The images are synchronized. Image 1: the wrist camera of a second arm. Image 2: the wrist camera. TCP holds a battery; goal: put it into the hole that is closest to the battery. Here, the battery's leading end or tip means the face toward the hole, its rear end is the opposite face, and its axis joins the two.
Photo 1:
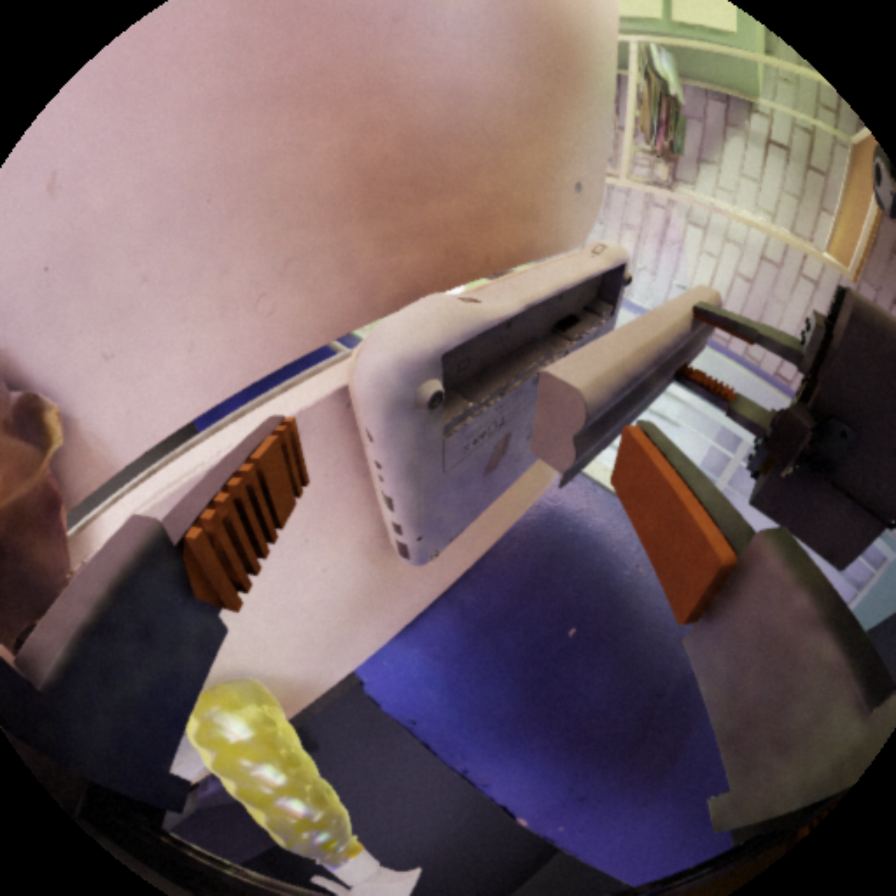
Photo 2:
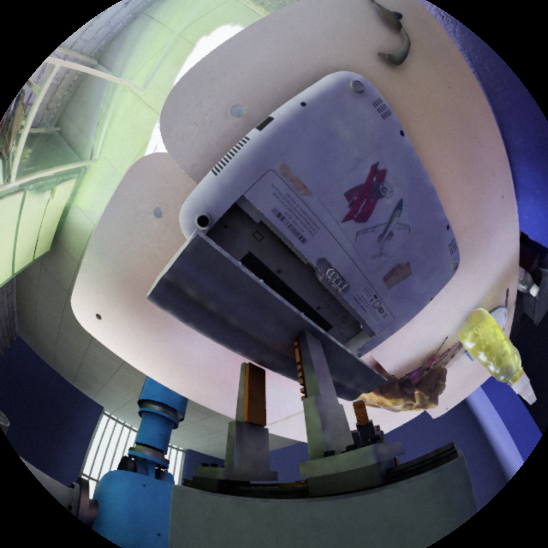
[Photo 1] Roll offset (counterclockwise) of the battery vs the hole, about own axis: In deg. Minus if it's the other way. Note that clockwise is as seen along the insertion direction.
-1
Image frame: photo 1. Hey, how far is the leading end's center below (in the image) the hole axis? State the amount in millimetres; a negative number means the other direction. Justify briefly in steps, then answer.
Leading end at (644,340), hole at (559,325)
Gap along the axis ≈ 51.2 mm
Pushed straight in, it lands at (569,305)
Its miss has a component of 22.6 px up in the image
Scale that way ≈ 1.59 px/mm
Offset = 22.6 / 1.59 = 14.2 mm
So: -14.2
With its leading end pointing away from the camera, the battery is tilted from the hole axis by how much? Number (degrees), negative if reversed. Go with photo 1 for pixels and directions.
7
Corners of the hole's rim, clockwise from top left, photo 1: (440,353), (625,261), (612,315), (442,441)
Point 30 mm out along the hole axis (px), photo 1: (602,346)
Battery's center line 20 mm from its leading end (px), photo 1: (675,355)
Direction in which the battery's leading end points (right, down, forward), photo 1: [-0.63, -0.52, 0.58]
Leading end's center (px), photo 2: (299,343)
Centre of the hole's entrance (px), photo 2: (306,298)
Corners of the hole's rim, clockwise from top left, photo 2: (242,193), (376,334), (342,358), (198,241)
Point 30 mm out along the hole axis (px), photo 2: (313,319)
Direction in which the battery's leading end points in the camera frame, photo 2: [-0.07, -0.57, 0.82]
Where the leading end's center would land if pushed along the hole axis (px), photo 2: (291,301)
